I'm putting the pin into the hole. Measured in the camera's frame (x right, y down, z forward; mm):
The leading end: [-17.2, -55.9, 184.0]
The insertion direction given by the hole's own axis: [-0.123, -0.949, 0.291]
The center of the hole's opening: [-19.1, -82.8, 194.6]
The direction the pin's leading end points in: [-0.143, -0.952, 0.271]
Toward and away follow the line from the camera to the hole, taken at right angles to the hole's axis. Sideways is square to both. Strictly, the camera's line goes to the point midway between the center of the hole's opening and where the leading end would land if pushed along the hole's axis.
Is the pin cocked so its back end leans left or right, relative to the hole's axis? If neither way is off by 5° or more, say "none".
none
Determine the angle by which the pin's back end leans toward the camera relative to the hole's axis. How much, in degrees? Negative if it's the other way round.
-1
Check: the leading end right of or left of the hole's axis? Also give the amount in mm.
left, 1.7 mm
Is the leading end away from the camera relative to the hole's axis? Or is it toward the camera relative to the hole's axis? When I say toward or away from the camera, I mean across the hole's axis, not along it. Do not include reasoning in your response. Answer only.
toward
